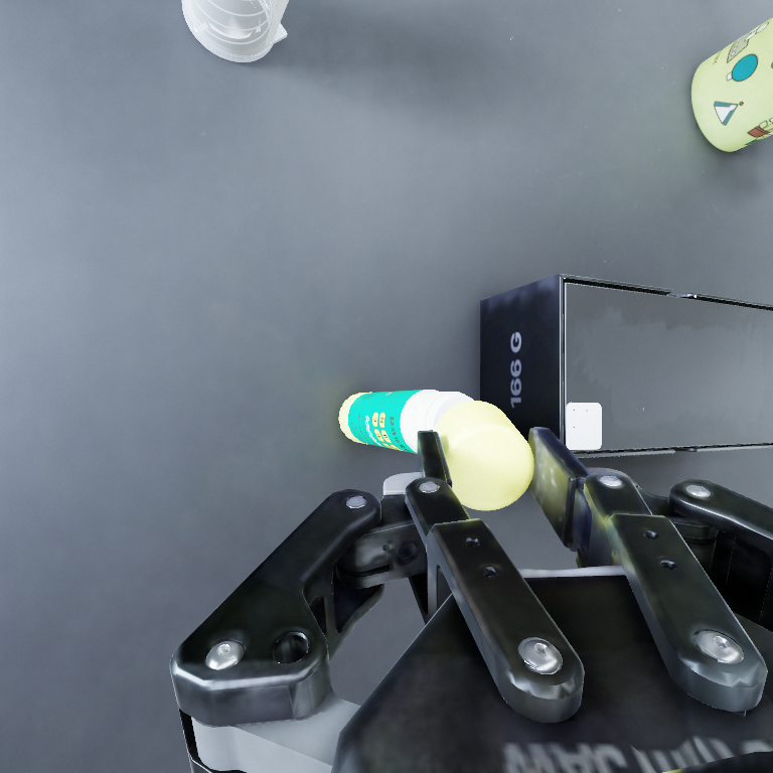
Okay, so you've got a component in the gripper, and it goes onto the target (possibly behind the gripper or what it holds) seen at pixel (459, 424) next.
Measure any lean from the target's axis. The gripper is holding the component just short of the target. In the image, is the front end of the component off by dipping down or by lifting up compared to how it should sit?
up
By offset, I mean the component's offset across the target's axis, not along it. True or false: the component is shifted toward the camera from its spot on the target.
True
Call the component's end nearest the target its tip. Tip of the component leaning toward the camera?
No
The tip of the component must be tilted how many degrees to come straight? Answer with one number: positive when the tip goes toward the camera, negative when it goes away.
+22°
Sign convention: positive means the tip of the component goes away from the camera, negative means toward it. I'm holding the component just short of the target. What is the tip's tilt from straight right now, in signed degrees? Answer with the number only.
22
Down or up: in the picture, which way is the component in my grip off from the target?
down
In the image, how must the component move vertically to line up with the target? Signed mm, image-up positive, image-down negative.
+5 mm
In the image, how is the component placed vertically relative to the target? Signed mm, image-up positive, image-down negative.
-5 mm
